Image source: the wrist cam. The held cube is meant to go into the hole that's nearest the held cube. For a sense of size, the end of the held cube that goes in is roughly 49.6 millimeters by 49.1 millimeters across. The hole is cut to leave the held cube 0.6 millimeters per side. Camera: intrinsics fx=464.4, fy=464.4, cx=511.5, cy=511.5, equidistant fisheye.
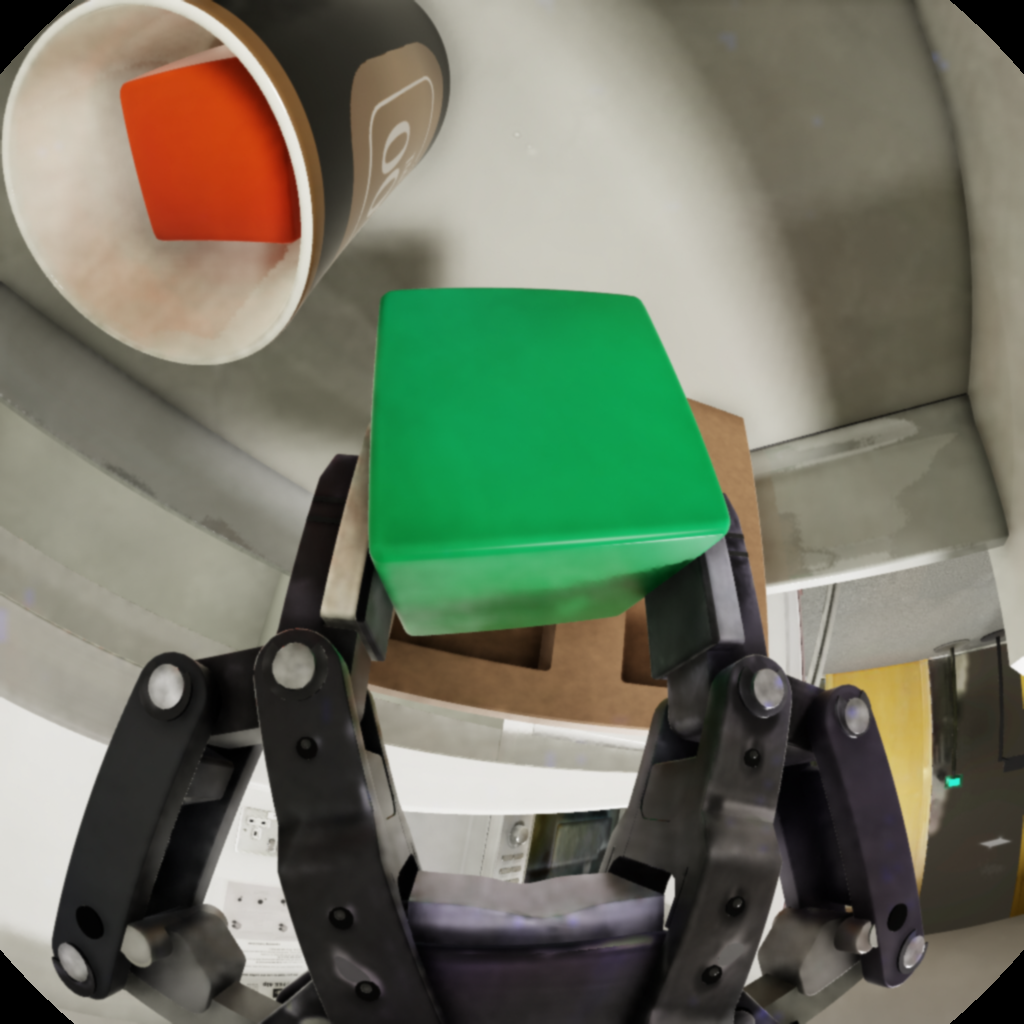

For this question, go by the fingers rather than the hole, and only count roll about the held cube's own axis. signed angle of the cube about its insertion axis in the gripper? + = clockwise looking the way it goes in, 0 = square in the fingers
-10°
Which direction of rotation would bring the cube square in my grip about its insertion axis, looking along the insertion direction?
Clockwise
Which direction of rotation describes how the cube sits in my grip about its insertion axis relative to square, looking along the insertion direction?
Counterclockwise
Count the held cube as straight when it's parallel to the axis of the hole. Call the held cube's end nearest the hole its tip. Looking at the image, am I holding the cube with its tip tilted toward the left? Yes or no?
No
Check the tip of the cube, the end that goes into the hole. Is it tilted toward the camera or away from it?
Away from it
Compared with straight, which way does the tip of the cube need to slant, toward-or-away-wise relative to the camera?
Toward the camera
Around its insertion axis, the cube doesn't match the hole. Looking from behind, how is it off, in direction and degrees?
Counter-clockwise by 16°
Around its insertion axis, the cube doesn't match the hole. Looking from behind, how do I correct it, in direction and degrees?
Clockwise by 16°
